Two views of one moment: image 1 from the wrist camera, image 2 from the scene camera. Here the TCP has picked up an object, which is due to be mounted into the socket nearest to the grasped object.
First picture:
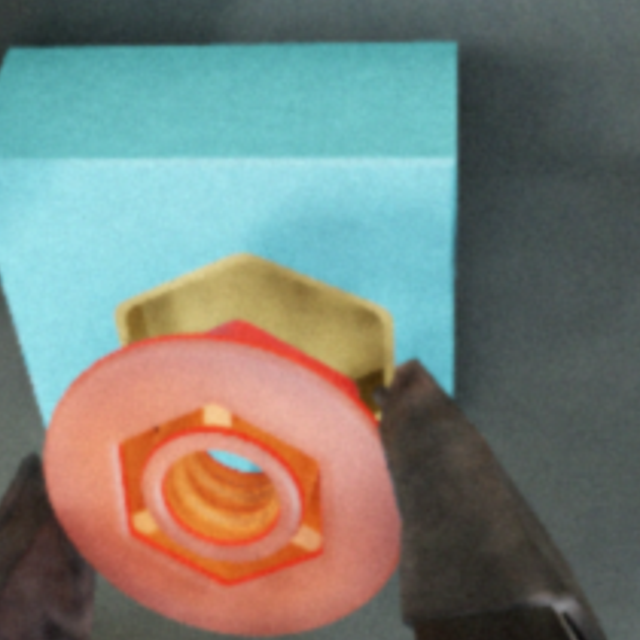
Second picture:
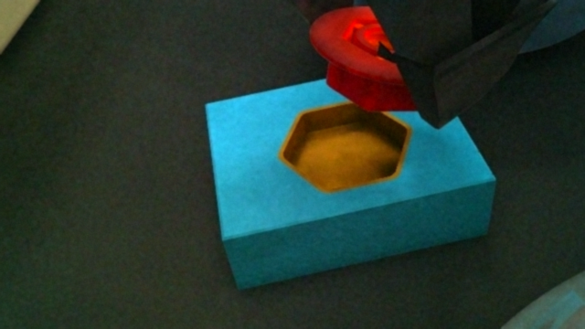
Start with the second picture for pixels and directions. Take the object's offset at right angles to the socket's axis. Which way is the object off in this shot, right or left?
It's off to the right.
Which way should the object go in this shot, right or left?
It should go left.
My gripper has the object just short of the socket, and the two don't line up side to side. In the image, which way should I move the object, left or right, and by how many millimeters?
Left, 9 mm
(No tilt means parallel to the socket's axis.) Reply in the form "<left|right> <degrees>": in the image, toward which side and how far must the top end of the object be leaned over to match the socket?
left 13
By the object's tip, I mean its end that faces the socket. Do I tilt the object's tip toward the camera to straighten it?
No.
